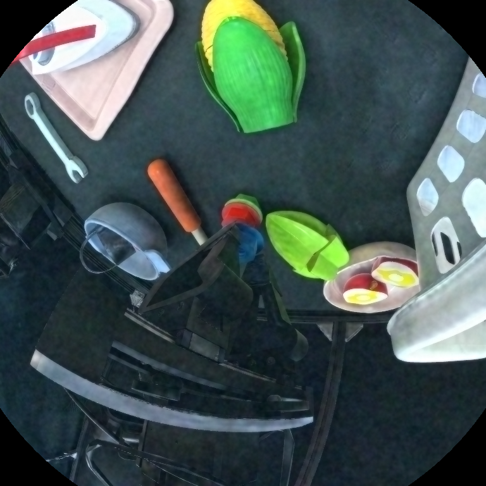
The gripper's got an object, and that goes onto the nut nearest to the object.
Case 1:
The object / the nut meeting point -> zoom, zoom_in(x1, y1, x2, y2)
zoom_in(180, 190, 280, 290)
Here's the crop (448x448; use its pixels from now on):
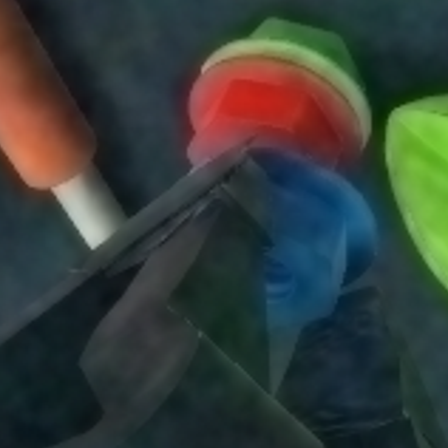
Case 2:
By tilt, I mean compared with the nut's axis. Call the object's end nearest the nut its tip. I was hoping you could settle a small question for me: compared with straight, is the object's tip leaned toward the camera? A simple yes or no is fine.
No
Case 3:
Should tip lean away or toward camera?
toward
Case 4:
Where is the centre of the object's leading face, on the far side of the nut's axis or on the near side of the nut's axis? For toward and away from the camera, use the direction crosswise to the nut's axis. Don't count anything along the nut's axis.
near side
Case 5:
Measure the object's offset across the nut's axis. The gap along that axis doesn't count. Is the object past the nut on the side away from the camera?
No
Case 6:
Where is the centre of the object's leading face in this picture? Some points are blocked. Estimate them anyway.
(278, 220)
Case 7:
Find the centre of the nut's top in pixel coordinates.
(256, 170)
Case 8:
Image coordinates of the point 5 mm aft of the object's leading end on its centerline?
(271, 241)
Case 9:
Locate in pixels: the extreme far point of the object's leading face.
(254, 276)
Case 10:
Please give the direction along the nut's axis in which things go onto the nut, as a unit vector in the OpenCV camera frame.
[0.28, -0.76, 0.58]
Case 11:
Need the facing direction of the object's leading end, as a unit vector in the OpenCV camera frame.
[0.25, -0.73, 0.64]
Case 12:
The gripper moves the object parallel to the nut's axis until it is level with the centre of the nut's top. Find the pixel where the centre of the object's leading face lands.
(299, 165)
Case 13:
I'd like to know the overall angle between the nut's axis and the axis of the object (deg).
4 degrees
